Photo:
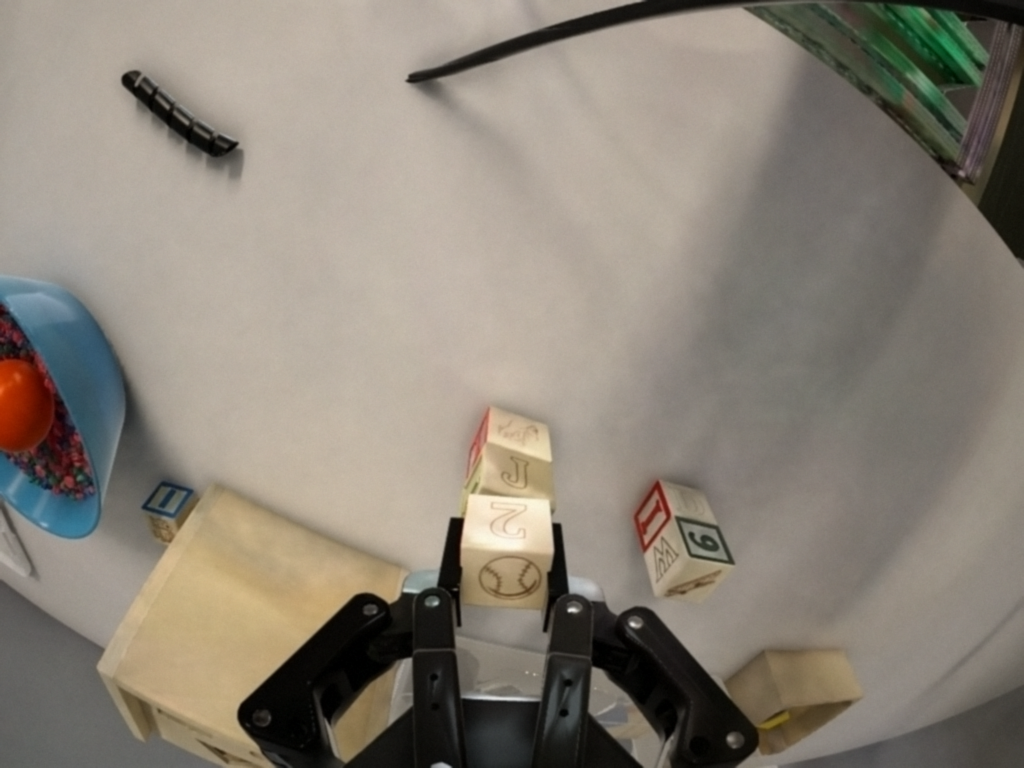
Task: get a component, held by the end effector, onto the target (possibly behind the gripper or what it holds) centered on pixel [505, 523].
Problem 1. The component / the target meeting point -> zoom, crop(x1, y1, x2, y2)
crop(380, 430, 570, 620)
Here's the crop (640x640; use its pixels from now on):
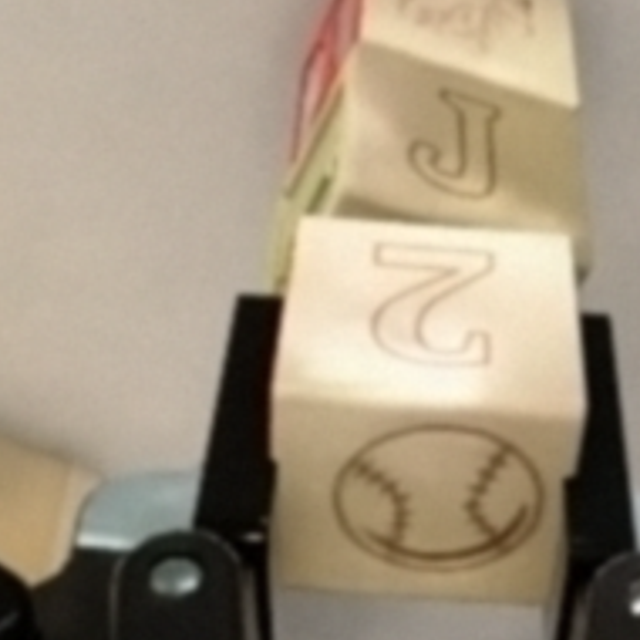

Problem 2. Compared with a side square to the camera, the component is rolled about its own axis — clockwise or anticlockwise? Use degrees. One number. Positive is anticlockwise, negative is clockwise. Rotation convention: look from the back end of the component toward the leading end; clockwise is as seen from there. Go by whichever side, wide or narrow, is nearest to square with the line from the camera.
-3

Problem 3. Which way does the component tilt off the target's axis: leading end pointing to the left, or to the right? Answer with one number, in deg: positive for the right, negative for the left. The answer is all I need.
+1

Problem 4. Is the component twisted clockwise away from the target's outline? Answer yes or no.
No

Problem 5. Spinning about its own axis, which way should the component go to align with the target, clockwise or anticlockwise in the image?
It should go clockwise.

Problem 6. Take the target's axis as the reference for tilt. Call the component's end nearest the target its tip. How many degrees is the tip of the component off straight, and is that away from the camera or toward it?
6°, away from the camera

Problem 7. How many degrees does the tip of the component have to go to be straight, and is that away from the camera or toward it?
6°, toward the camera

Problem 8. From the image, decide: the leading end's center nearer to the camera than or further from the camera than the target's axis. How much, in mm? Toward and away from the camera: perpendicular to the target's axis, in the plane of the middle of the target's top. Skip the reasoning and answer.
2 mm nearer

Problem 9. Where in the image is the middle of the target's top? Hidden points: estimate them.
[421, 314]

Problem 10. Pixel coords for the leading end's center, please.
[425, 325]

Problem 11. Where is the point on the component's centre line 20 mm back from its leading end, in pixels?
[421, 441]

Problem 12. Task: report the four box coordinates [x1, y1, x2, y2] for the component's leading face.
[289, 209, 572, 427]

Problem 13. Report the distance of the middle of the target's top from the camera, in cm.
19.4 cm

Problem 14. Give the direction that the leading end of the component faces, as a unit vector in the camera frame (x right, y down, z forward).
[0.01, -0.37, 0.93]

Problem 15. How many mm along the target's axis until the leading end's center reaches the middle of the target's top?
4 mm

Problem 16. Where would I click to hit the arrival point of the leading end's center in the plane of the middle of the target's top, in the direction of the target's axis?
[425, 301]

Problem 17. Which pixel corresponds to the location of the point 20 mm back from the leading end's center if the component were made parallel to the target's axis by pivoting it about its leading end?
[423, 455]

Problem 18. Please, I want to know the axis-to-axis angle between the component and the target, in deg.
6
